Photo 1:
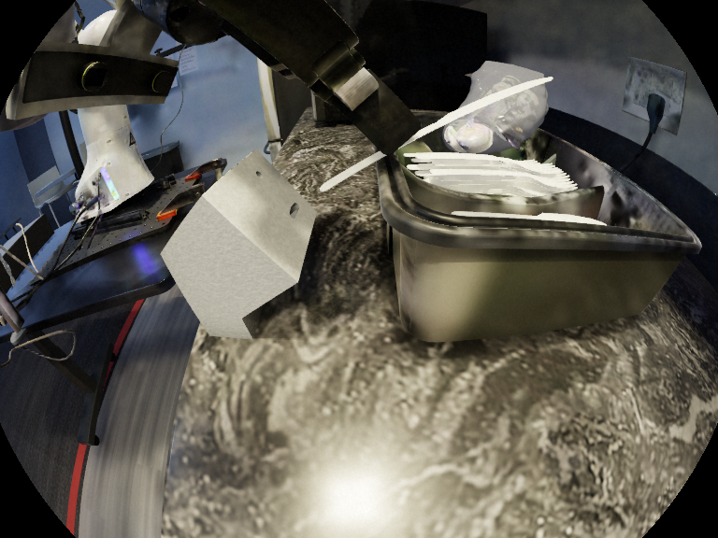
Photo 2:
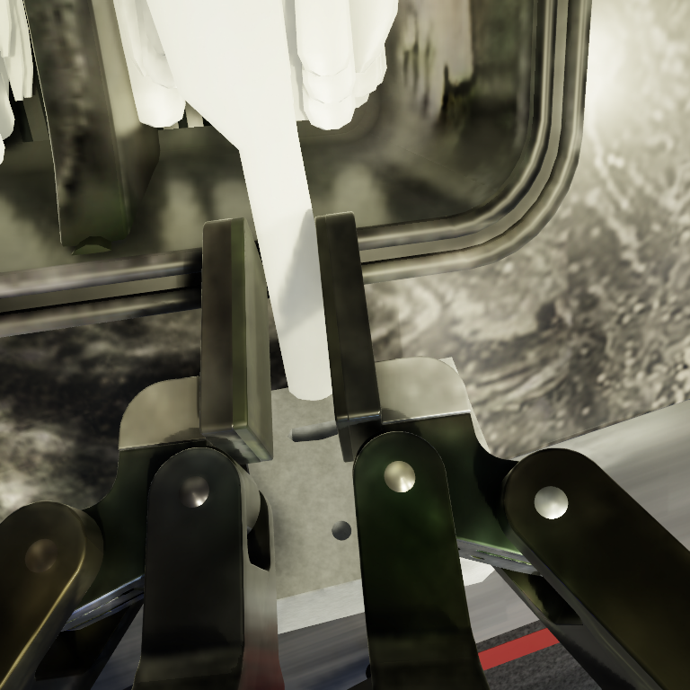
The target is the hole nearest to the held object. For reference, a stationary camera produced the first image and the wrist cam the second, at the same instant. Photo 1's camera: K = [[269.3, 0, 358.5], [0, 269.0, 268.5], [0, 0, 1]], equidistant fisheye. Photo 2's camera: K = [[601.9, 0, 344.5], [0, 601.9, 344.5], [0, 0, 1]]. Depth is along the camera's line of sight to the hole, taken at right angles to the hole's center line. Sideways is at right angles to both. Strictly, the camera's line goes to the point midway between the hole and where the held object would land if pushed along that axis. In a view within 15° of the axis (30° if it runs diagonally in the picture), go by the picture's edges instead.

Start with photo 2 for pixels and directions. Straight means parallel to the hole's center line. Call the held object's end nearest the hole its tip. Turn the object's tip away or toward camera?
away

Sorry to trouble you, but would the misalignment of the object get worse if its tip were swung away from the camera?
No

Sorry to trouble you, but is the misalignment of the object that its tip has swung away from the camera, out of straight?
No

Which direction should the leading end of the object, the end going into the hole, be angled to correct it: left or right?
left

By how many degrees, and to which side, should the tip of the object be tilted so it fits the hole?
9° to the left
